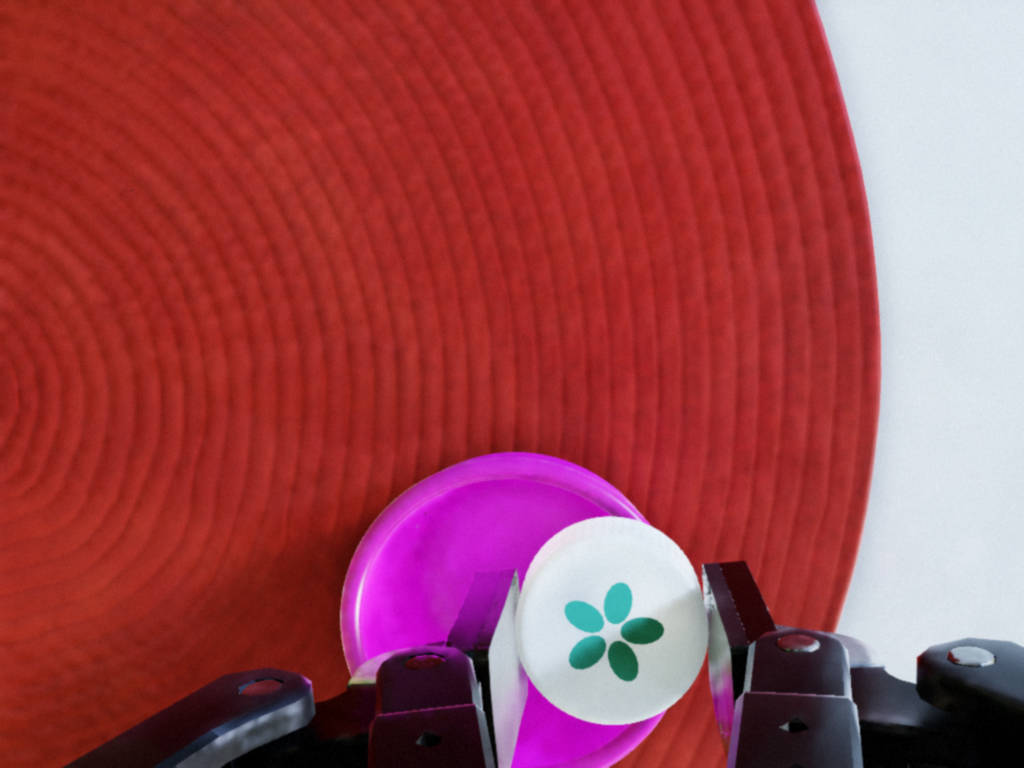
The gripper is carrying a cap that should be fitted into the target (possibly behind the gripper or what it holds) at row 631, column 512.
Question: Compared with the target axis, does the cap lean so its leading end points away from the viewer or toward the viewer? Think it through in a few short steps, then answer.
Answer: Leading end at x=610, y=604
10 mm back along its center line: x=611, y=621
If it were straight, that would be at x=611, y=627
The difference has a component of 5.7 px toward the viewer
At about 6.06 px/mm, that's 5.7 / 6.06 = 0.9 mm
Its rear end leans asin(0.9 / 10) = 5° that way, so its leading end points away from the viewer
Final answer: away
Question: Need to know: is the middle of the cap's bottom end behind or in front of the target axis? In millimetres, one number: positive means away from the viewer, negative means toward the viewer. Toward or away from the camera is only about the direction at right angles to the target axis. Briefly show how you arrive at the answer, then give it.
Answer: Leading end at x=610, y=604, target at x=512, y=631
Gap along the axis ≈ 2.9 mm
Pushed straight in, it lands at x=610, y=597
Its miss has a component of 43.6 px toward the viewer
Scale that way ≈ 5.63 px/mm
Offset = 43.6 / 5.63 = 7.7 mm
Final answer: -7.7
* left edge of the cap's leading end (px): x=521, y=594
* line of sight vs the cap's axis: 16 degrees
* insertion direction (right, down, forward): [0.07, -0.18, 0.98]
